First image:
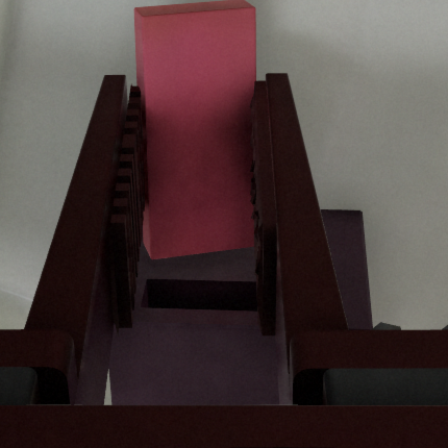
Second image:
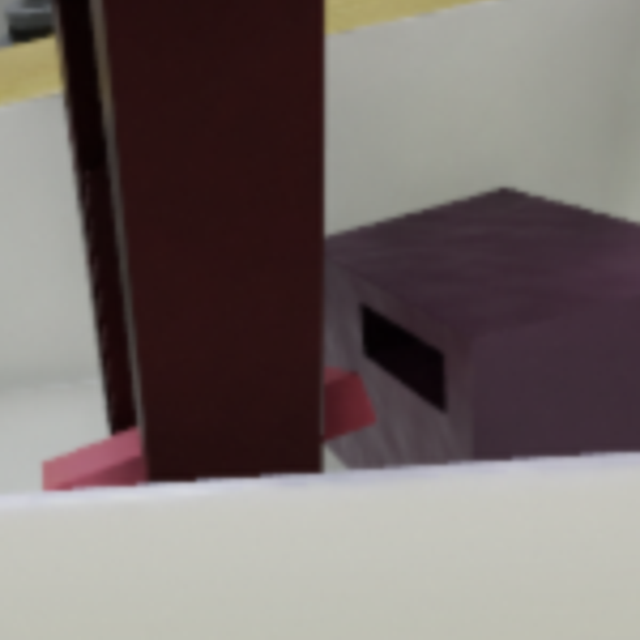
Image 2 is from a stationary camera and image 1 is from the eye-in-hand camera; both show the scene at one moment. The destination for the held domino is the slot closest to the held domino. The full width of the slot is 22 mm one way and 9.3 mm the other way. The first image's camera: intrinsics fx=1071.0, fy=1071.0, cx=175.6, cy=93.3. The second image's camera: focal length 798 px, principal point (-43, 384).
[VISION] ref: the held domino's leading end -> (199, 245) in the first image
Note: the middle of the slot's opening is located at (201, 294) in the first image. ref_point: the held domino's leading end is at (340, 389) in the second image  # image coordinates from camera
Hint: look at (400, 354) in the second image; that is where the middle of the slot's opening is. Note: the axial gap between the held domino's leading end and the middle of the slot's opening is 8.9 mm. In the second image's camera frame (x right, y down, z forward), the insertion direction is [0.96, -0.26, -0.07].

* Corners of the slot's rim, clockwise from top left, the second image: (359, 301), (444, 354), (446, 415), (363, 355)
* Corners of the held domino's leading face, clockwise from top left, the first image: (142, 243), (246, 230), (257, 246), (151, 260)
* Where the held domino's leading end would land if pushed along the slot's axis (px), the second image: (402, 373)
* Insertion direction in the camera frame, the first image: [0.04, 0.91, 0.41]
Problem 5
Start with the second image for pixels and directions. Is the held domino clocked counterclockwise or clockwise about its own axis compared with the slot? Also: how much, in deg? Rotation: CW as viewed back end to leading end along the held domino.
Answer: 19.7° counterclockwise
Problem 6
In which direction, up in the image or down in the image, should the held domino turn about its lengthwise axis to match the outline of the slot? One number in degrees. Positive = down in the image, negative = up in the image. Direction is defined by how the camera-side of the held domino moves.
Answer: 19.7
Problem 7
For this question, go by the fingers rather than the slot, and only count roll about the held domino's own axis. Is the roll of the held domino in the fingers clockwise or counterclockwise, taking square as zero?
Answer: Counterclockwise
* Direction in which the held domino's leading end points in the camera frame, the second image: [0.92, -0.37, -0.12]
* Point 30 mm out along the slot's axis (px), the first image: (196, 152)
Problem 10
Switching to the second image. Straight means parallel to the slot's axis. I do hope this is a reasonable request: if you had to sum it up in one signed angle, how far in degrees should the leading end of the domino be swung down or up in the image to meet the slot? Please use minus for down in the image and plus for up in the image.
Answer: -6.2°
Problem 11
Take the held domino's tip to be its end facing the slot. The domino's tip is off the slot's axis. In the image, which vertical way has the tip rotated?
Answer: Up
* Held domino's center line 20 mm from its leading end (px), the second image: (208, 438)
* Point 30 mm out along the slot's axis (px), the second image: (194, 408)
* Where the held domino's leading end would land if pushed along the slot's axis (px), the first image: (201, 285)
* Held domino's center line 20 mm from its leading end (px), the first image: (197, 143)
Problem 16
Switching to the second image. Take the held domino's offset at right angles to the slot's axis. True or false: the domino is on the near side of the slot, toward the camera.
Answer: False
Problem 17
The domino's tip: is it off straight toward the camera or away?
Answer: Toward, by 3.7°.
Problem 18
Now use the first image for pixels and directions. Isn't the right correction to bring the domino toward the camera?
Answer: Yes
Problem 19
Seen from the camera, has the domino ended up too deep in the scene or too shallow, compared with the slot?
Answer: Too deep
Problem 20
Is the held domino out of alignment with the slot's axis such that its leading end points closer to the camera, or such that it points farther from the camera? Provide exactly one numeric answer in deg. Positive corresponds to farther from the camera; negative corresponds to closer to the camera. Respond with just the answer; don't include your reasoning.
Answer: -7.1
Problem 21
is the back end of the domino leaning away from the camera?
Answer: yes
